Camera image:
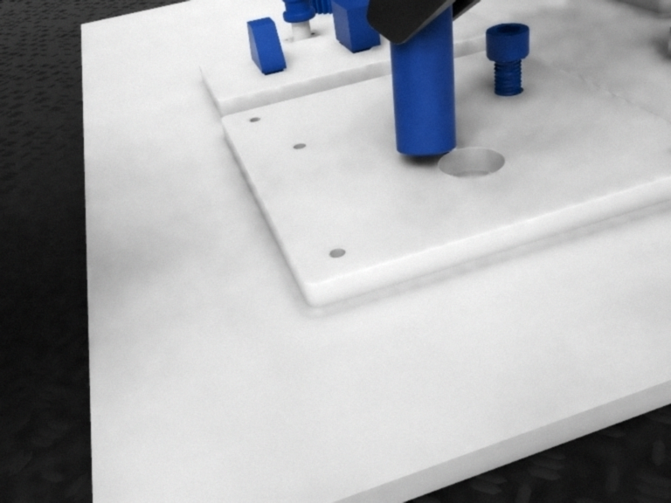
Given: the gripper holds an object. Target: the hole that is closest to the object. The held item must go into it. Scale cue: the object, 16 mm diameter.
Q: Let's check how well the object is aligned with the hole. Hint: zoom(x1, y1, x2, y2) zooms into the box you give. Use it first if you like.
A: zoom(310, 0, 590, 280)
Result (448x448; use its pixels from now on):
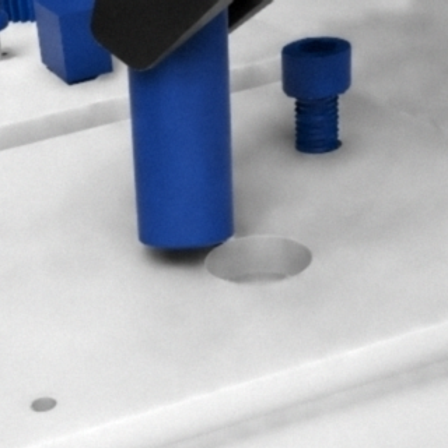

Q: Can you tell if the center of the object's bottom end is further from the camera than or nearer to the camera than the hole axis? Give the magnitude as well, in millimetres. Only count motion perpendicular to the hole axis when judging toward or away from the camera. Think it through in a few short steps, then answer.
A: Bottom at (186, 238), hole at (257, 258)
Gap along the axis ≈ 3.5 mm
Pushed straight in, it lands at (187, 256)
Its miss has a component of 7.0 px further from the camera
Scale that way ≈ 2.7 px/mm
Offset = 7.0 / 2.7 = 2.6 mm
Answer: further, 2.6 mm

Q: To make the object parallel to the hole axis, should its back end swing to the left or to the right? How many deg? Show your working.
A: Bottom at (186, 238)
20 mm back along its center line: (180, 116)
If it were straight, that would be at (177, 123)
The difference has a component of 2.7 px to the right
At about 6.35 px/mm, that's 2.7 / 6.35 = 0.4 mm
Its back end leans asin(0.4 / 20) = 1° that way, so its bottom points to the left
Answer: left, 1 deg

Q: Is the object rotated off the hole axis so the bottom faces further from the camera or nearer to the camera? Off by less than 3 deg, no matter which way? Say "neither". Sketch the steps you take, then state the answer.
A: If it were straight, the object would be seen about 64° from end-on
It's seen about 77° from end-on
Its back end leans 77 - 64 = 13° further from the camera, so its bottom points nearer to the camera
Answer: nearer

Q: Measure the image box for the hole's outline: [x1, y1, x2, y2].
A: [205, 235, 311, 282]

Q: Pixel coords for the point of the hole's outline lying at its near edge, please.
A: (260, 282)

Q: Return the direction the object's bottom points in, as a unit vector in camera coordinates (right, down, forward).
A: [0.09, 0.93, 0.35]

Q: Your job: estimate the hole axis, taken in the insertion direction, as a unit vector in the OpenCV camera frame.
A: [0.14, 0.83, 0.54]

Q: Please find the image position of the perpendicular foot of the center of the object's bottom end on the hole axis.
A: (257, 239)
